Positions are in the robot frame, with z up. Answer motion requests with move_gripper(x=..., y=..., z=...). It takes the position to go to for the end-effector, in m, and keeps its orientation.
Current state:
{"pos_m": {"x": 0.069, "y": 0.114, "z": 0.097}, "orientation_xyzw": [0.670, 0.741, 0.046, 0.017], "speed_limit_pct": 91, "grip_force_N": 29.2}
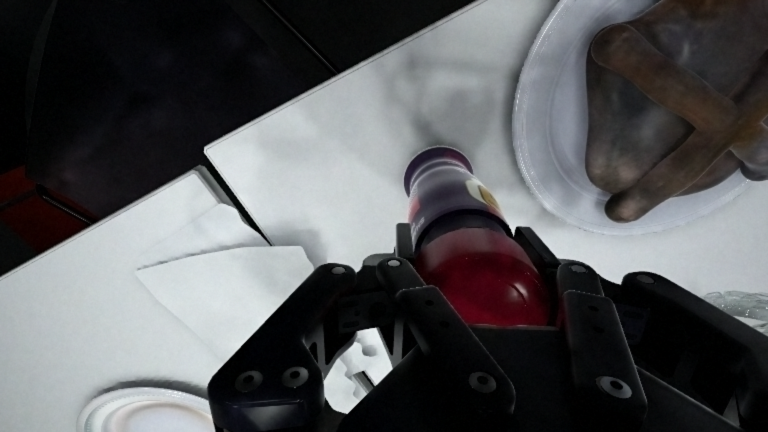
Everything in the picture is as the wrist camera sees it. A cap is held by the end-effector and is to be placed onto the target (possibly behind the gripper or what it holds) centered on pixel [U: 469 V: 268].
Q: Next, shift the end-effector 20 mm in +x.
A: move_gripper(x=0.089, y=0.114, z=0.097)
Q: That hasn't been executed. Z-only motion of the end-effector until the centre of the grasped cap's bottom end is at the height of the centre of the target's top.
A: move_gripper(x=0.069, y=0.114, z=0.083)
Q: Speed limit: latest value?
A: 91%
